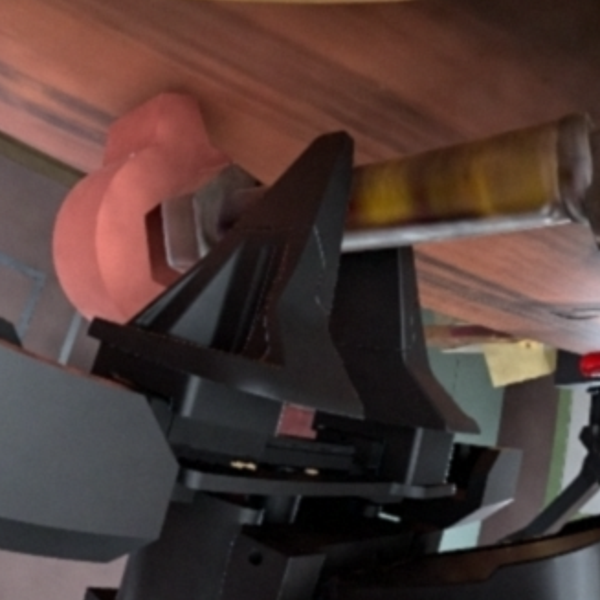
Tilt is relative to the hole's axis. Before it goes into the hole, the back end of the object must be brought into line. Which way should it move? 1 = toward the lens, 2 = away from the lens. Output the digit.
1
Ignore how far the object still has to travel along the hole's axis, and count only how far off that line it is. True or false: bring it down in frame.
True
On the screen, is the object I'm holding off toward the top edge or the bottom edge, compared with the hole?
top
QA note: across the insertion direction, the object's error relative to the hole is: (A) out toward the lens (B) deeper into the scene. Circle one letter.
B
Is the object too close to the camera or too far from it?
Too far
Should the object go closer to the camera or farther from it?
Closer
